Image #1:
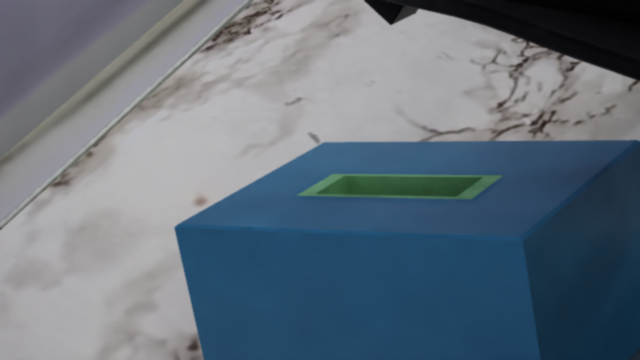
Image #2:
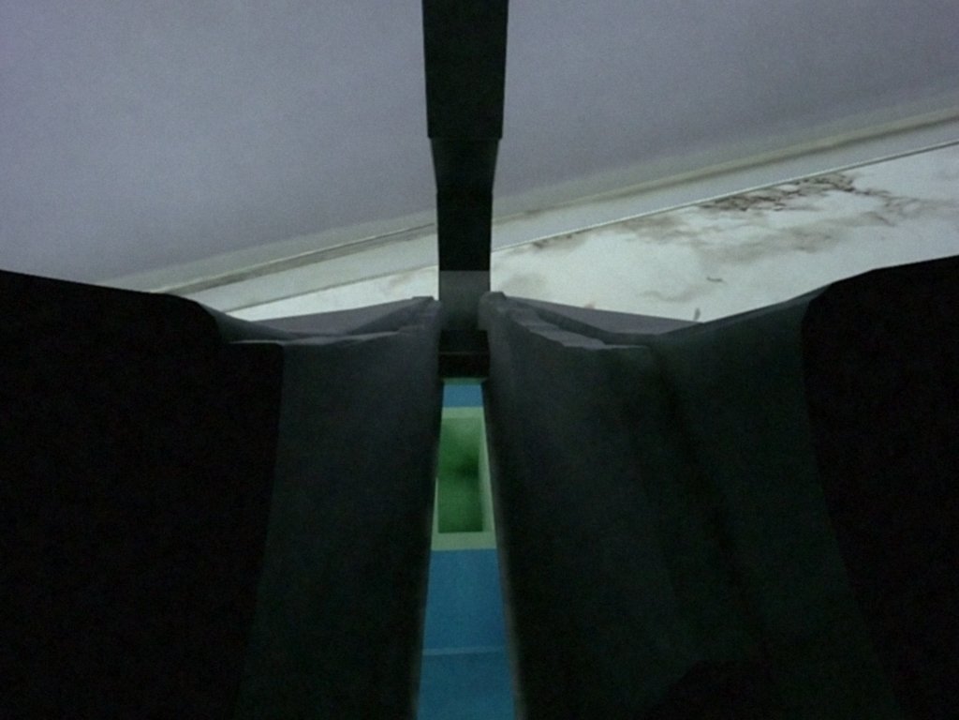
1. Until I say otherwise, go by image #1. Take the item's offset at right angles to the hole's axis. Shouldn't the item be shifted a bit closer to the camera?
No
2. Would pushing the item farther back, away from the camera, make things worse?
No
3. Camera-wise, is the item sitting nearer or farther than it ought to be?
nearer
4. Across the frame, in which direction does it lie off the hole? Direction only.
right
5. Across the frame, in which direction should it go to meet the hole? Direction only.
left
